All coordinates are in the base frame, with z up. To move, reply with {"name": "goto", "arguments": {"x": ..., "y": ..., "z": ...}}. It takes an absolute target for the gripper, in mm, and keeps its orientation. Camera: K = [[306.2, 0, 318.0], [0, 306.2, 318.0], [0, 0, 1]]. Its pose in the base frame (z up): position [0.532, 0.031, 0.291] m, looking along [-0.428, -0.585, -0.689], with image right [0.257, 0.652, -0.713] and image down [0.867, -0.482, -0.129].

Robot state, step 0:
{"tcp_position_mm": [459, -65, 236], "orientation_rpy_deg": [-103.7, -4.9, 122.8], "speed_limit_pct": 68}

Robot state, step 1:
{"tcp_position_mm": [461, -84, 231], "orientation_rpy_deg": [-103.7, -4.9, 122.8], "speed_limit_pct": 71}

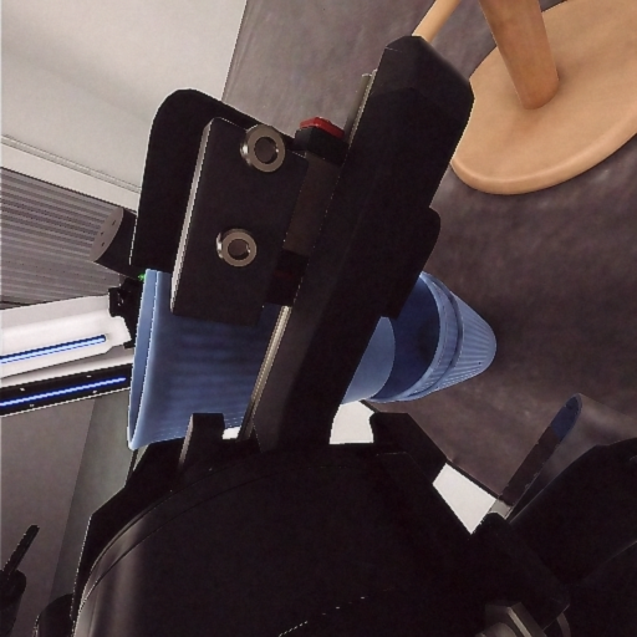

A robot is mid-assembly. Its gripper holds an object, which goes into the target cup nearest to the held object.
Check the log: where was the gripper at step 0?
[459, -65, 236]
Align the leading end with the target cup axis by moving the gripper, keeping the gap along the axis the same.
{"name": "goto", "arguments": {"x": 452, "y": -75, "z": 231}}
